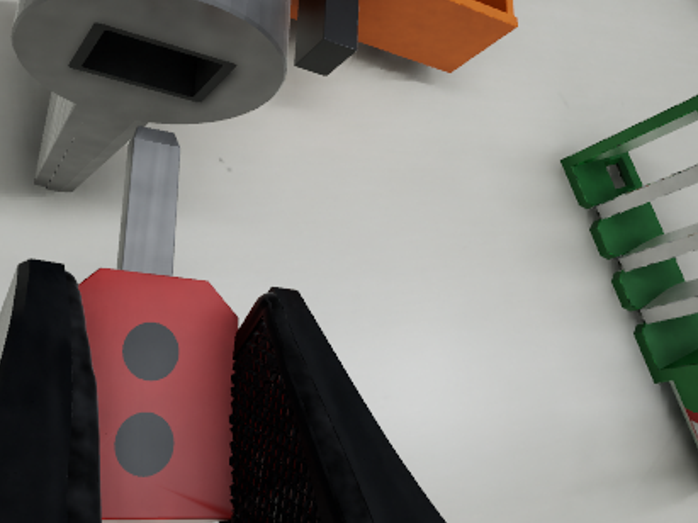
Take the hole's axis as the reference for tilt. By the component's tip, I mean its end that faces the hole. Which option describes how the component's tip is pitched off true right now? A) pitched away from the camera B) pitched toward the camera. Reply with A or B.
A

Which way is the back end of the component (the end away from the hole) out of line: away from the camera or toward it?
Toward it

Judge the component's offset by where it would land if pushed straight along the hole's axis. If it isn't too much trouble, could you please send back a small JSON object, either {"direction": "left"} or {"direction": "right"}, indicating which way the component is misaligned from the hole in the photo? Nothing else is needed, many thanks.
{"direction": "right"}

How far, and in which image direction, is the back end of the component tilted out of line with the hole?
3° to the right

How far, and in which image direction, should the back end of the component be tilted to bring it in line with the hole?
3° to the left
